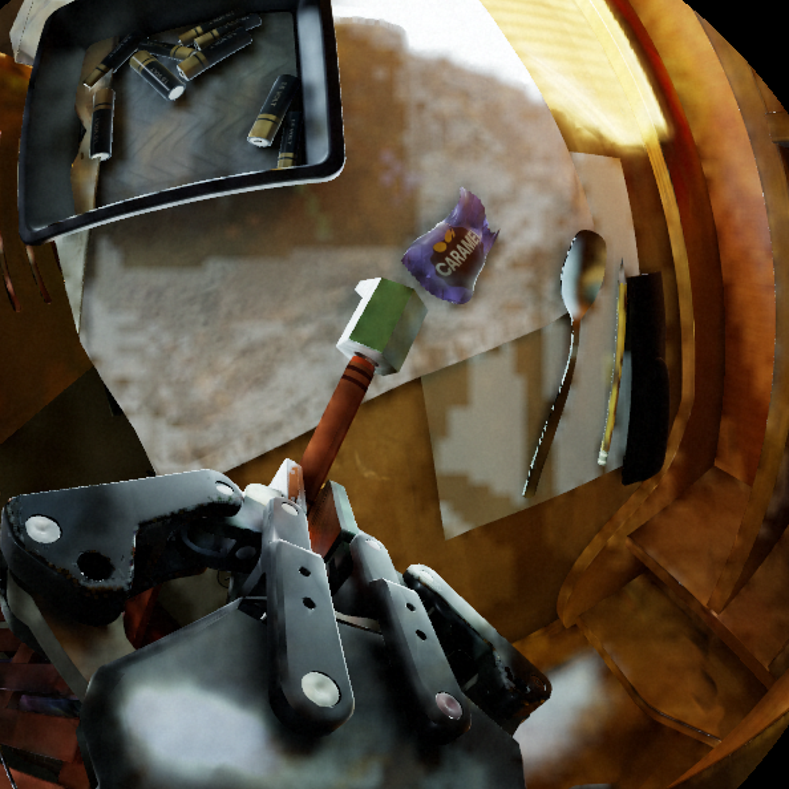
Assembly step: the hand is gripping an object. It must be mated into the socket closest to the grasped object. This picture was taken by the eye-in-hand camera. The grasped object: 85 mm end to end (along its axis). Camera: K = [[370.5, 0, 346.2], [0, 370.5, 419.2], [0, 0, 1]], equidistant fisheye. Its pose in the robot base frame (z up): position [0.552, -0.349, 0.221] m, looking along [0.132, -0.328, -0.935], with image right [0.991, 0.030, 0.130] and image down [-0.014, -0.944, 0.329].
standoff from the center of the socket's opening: 2.1 mm
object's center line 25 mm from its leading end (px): [339, 413]

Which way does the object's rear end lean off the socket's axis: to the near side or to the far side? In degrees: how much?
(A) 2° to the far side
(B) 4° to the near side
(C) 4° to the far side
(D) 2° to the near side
B

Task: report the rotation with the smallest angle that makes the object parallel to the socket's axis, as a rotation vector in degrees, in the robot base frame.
[3, -2, 0]

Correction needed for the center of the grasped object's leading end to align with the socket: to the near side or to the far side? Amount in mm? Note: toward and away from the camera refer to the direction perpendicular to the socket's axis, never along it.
1.6 mm to the far side

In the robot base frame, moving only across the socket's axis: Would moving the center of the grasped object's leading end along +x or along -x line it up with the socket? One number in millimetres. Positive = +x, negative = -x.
0.2
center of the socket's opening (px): [366, 359]
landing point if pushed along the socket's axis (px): [366, 358]
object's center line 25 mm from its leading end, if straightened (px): [338, 413]

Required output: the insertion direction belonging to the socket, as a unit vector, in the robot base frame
[0.47, 0.79, -0.38]
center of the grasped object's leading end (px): [364, 362]
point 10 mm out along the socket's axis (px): [356, 379]
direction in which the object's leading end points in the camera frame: [0.42, -0.88, 0.22]
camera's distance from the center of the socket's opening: 16.1 cm
